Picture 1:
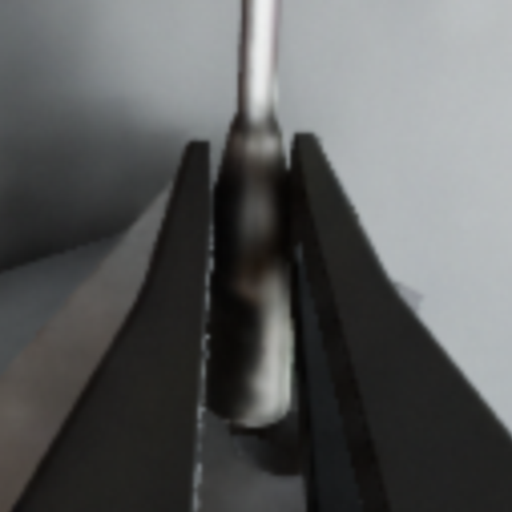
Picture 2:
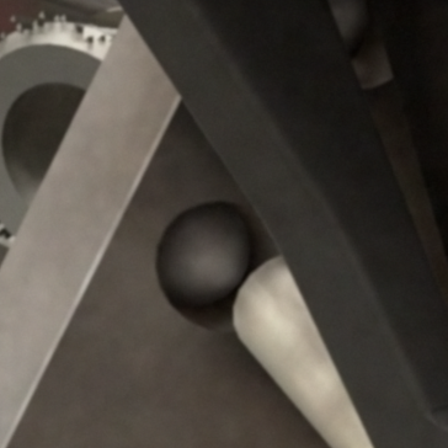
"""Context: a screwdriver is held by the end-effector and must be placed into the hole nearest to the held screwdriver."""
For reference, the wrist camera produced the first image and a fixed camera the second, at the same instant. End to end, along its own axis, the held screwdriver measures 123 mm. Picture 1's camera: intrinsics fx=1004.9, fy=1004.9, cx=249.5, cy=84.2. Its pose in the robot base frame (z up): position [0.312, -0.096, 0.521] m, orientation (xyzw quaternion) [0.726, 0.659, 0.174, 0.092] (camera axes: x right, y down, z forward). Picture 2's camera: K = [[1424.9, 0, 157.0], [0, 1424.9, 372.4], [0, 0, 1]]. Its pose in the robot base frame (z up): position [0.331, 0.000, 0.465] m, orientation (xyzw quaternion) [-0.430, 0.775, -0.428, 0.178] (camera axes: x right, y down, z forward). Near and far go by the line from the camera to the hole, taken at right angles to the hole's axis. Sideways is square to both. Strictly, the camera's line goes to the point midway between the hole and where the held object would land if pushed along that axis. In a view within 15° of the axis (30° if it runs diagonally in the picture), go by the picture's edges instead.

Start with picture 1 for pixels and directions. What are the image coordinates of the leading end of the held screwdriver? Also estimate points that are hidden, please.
[242, 403]

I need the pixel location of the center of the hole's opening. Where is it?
[273, 436]

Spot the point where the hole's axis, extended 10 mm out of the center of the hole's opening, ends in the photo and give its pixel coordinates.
[289, 400]

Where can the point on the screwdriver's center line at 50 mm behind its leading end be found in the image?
[257, 109]

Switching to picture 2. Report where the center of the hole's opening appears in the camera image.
[224, 267]

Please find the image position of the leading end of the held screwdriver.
[289, 301]

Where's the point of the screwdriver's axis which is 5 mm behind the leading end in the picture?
[315, 329]

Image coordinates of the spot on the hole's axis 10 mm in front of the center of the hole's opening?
[263, 290]

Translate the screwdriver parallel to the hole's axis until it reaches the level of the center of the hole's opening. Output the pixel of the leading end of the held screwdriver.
[275, 292]

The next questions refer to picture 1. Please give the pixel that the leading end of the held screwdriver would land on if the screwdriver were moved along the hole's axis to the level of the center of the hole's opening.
[237, 415]

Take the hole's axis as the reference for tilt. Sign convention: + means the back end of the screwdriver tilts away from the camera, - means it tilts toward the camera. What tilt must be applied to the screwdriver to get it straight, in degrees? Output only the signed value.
-17

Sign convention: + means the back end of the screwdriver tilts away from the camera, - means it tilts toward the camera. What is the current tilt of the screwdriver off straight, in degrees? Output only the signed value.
+17

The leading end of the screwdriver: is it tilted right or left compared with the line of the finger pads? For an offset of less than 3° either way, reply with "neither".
neither

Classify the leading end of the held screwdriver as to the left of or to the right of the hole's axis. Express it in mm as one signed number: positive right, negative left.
-7

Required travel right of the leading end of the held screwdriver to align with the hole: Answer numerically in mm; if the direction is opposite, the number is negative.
7

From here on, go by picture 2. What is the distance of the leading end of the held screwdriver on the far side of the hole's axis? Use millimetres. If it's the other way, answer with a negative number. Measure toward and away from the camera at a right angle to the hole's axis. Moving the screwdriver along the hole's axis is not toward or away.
7

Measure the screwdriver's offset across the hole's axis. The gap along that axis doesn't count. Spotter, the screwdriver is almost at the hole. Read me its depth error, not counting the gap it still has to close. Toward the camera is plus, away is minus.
-7 mm
